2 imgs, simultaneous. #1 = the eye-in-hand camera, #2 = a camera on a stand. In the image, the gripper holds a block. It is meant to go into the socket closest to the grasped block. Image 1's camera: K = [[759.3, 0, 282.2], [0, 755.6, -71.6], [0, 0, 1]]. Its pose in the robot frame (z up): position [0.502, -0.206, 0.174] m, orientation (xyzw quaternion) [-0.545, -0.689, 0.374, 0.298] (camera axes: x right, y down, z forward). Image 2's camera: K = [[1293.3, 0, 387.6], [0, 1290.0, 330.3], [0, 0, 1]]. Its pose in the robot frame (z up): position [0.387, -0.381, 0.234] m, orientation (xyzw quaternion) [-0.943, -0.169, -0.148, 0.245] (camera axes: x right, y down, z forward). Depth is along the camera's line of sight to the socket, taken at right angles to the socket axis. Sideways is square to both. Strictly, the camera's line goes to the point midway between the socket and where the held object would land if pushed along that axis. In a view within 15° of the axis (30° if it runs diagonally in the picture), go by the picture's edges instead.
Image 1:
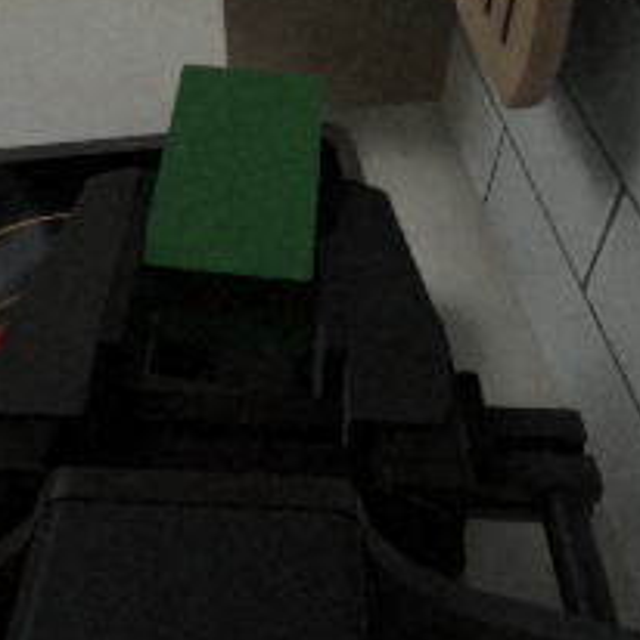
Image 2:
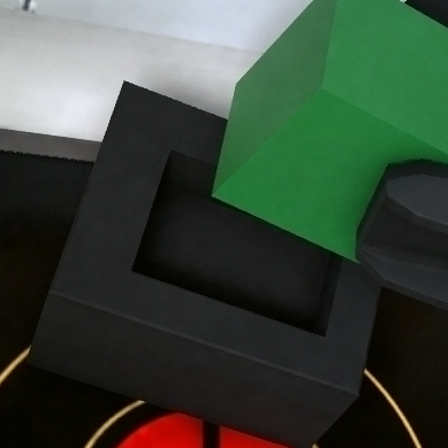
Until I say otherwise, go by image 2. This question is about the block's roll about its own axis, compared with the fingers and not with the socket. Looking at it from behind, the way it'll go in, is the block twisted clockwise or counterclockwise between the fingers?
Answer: clockwise
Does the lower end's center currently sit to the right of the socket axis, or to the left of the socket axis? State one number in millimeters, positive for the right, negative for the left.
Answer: 4.1
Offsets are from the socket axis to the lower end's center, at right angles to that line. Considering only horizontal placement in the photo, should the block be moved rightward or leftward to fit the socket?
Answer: It should be moved leftward.
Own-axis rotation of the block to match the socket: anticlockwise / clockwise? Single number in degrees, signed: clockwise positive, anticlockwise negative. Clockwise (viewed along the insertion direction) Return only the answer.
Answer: 3
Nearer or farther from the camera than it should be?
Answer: farther
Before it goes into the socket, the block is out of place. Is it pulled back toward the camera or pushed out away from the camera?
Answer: Pushed out
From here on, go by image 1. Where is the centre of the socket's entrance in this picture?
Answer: (237,291)
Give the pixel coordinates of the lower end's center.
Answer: (246,251)
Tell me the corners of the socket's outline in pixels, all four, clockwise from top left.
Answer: (194,208), (313,223), (291,395), (147,372)
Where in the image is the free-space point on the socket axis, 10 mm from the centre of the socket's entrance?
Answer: (236,265)
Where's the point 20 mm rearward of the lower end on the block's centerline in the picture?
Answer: (243,208)
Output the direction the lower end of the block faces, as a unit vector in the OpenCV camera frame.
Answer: [-0.01, 0.70, 0.71]
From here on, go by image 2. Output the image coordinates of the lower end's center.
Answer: (308,179)
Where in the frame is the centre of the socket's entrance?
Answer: (247,242)
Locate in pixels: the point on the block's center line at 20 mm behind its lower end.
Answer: (365,129)
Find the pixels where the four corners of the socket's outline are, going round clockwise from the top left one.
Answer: (170,149), (352,216), (325,337), (131,270)
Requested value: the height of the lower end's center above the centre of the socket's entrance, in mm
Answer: 23.4 mm
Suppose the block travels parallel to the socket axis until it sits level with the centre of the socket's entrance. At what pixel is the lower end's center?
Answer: (273,236)
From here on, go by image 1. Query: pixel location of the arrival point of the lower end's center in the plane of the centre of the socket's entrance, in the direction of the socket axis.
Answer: (248,314)
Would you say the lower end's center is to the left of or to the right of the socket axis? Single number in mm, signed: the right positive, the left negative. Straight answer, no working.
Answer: 2.2
